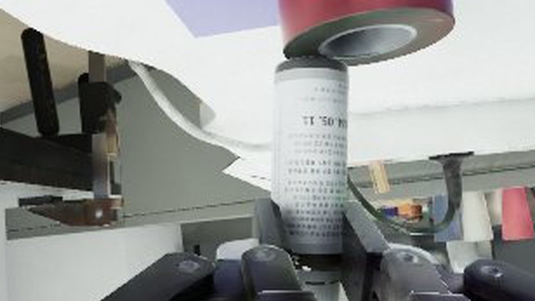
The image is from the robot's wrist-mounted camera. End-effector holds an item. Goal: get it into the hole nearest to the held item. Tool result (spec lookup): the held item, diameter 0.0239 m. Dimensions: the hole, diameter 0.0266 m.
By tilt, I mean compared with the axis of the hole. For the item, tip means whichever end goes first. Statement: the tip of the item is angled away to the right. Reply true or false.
true
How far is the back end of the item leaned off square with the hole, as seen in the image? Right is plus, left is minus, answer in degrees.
-7°
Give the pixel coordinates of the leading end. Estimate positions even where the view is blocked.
(311, 65)
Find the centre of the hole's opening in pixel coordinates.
(366, 43)
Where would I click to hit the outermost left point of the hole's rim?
(323, 50)
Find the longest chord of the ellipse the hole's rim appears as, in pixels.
90
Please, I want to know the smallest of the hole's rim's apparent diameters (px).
26
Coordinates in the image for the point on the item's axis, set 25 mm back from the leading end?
(309, 143)
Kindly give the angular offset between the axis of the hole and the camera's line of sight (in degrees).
73
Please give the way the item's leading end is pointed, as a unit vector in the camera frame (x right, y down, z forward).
[0.03, -1.00, 0.02]
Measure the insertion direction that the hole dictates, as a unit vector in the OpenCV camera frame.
[-0.09, -0.99, 0.05]
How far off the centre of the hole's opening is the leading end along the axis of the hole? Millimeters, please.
4 mm
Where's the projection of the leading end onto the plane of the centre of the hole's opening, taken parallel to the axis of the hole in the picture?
(310, 53)
